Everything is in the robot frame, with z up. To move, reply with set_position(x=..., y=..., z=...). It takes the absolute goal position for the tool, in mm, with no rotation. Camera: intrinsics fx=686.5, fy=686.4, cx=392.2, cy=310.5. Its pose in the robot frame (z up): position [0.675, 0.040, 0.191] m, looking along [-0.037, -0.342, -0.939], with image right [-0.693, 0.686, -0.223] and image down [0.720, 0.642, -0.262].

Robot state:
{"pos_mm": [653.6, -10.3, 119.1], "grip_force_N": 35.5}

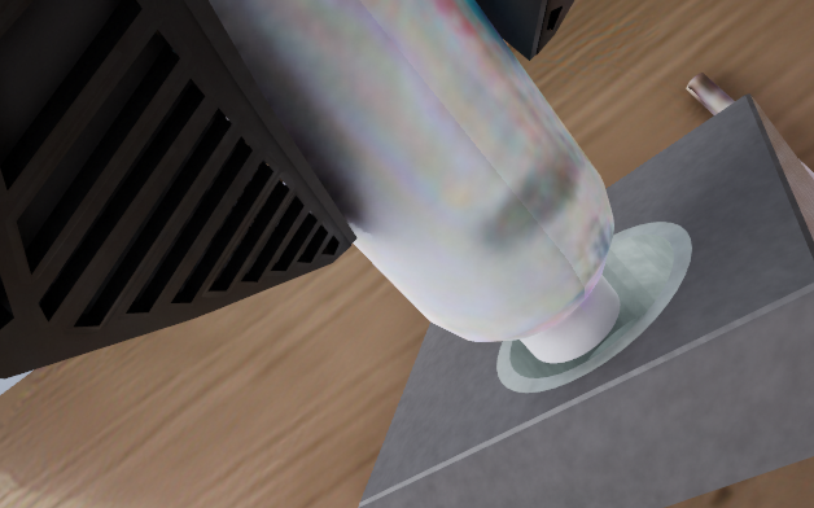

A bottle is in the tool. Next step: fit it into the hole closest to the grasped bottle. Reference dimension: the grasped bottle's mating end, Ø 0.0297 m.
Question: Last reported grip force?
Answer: 35.5 N
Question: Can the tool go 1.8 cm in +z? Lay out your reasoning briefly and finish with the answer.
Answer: Now at [653.6, -10.3, 119.1]
Move by [0.0, 0.0, 18.0]
x: 653.6 + 0.0 = 653.6
y: -10.3 + 0.0 = -10.3
z: 119.1 + 18.0 = 137.1
Answer: set_position(x=653.6, y=-10.3, z=137.1)
